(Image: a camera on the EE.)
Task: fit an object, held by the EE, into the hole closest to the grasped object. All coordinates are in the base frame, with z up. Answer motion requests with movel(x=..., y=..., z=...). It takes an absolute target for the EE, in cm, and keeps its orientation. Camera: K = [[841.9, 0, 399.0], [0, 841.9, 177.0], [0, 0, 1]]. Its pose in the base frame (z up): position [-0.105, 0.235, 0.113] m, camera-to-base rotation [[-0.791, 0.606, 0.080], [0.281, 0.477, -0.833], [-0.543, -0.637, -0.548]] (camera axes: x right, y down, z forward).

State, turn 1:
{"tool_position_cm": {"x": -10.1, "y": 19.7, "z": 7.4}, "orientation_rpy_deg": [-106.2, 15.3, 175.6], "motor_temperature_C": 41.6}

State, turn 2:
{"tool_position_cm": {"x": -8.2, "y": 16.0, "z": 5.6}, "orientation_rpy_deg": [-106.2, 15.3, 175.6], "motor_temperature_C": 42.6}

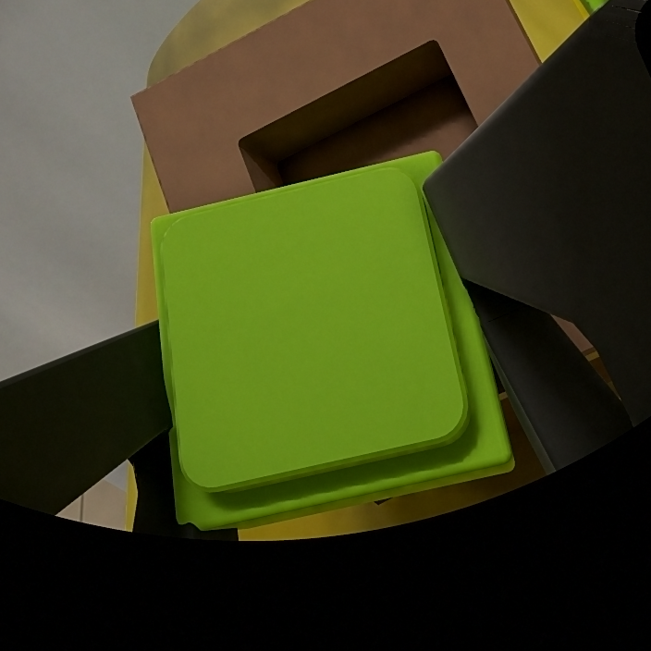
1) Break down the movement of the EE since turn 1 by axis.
{"x": 1.9, "y": -3.7, "z": -1.8}
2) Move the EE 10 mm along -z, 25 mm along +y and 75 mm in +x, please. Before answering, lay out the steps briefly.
Now at {"x": -8.2, "y": 16.0, "z": 5.6}
Move by {"x": 7.5, "y": 2.5, "z": -1.0}
x: -8.2 + 7.5 = -0.7
y: 16.0 + 2.5 = 18.5
z: 5.6 - 1.0 = 4.6
So: movel(x=-0.7, y=18.5, z=4.6)
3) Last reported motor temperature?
42.6 C
